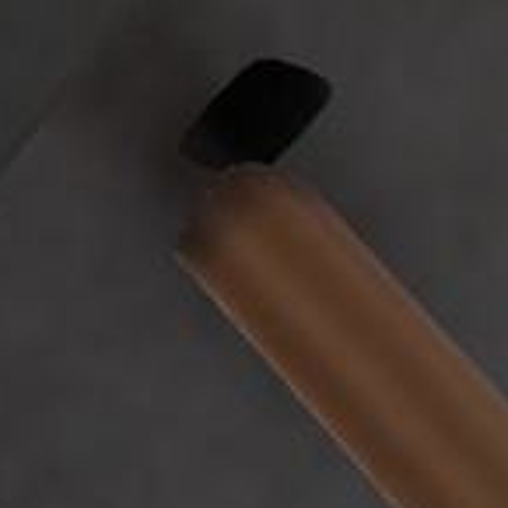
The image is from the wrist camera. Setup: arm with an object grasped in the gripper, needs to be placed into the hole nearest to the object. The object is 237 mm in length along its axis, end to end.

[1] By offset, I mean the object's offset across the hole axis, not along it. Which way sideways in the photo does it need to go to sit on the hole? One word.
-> right

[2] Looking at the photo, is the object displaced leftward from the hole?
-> Yes

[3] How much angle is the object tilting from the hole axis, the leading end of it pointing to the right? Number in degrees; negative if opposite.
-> -5.0

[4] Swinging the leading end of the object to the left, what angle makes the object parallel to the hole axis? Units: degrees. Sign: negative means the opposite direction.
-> -5.0

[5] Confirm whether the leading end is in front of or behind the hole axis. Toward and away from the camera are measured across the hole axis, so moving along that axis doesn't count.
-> Behind

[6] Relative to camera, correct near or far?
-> Near
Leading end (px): [234, 209]
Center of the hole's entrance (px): [257, 118]
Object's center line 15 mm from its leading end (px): [382, 375]
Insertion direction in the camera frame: [-0.59, -0.71, 0.39]
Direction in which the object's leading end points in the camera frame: [-0.65, -0.66, 0.38]
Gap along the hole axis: 2.2 mm
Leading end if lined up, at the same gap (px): [275, 144]
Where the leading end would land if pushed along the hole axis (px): [216, 184]
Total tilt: 5.0 degrees
